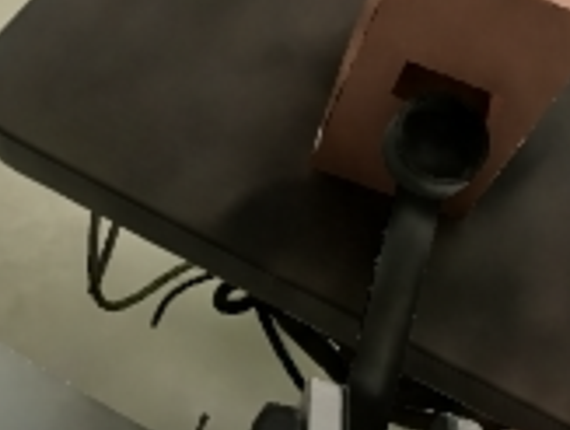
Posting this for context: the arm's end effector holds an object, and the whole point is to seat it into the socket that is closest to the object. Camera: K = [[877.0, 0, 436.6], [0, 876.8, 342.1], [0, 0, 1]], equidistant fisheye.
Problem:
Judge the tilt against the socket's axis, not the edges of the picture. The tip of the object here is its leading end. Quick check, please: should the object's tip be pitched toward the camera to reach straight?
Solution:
No

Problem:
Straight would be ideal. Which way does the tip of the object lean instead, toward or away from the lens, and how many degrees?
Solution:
Toward the lens, 15°

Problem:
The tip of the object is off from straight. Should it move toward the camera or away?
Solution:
away
